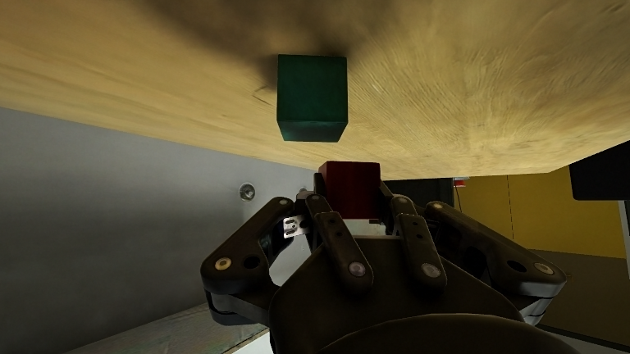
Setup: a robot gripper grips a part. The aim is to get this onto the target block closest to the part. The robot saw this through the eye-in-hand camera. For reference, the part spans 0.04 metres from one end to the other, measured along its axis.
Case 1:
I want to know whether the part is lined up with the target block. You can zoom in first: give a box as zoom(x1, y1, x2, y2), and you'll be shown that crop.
zoom(210, 30, 500, 320)
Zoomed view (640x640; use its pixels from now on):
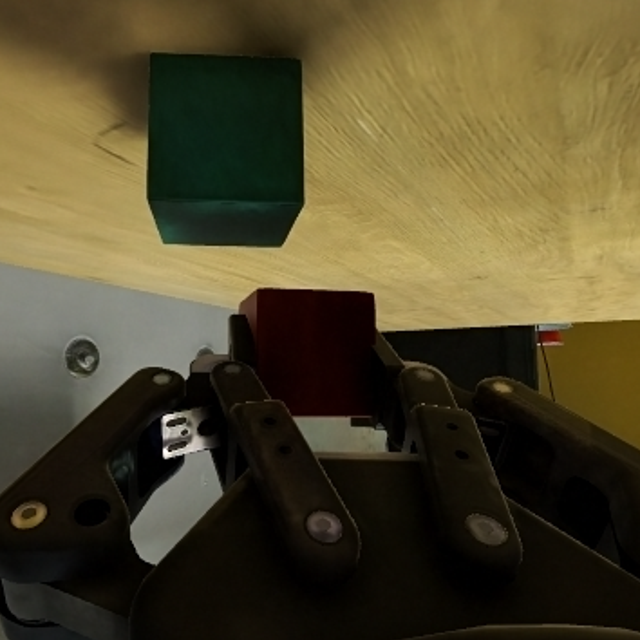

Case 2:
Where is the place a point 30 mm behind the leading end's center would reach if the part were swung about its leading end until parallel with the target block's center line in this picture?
(300, 383)

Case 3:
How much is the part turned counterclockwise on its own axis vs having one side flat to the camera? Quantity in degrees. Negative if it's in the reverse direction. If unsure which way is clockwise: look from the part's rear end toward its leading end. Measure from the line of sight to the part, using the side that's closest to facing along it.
-16

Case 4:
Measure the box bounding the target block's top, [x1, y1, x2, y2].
[145, 201, 306, 248]

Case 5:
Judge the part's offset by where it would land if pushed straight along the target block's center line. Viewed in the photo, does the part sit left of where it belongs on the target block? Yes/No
No

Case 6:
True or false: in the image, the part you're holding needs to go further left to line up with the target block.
True

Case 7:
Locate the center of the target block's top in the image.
(224, 228)

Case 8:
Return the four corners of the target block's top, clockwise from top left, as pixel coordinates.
(145, 201), (306, 205), (282, 248), (162, 245)

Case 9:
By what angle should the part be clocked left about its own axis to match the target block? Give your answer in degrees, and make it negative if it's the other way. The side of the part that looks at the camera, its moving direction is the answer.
5

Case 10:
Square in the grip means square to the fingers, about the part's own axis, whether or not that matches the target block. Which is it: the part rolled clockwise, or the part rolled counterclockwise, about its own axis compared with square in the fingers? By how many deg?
clockwise, 6°

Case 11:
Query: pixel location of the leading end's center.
(300, 297)

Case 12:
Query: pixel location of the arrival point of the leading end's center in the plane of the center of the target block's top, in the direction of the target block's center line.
(299, 226)

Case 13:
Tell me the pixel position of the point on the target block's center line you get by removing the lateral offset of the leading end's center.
(223, 298)

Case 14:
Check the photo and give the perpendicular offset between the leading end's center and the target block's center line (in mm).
27 mm
